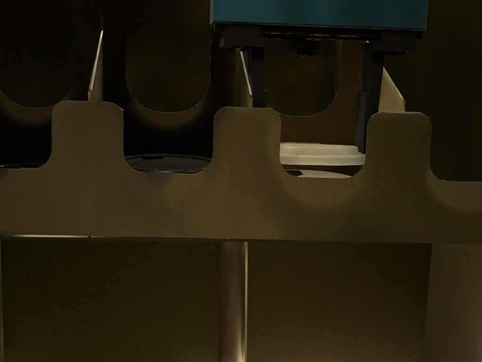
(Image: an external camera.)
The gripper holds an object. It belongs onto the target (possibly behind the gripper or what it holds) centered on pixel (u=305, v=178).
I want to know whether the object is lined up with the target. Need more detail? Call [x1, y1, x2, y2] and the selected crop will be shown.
[180, 60, 410, 290]
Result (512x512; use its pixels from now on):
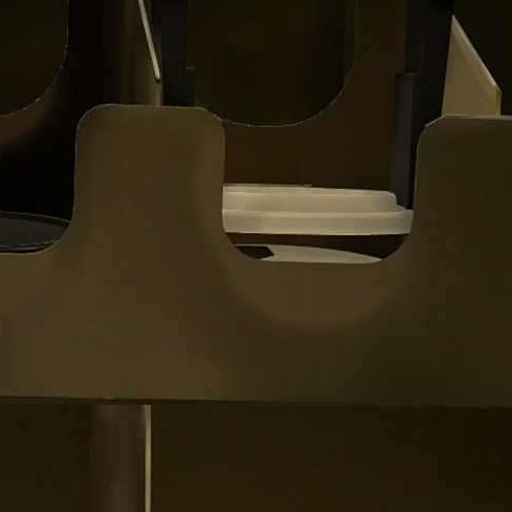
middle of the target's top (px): [278, 264]
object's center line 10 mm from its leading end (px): [278, 195]
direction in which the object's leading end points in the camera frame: [-0.02, 1.00, 0.07]
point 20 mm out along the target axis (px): [281, 202]
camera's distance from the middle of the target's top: 56.3 cm
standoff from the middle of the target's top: 12 mm
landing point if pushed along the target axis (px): [275, 262]
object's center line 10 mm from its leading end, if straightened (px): [279, 196]
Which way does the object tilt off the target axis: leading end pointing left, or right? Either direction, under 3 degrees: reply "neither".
neither
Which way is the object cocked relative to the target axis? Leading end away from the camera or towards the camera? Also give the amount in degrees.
6 degrees towards
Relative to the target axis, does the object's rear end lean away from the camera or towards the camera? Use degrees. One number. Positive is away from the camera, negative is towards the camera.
6
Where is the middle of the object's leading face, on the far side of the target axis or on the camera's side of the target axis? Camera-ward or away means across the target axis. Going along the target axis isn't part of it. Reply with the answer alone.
far side
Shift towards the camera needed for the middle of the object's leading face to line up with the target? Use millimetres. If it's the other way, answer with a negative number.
3
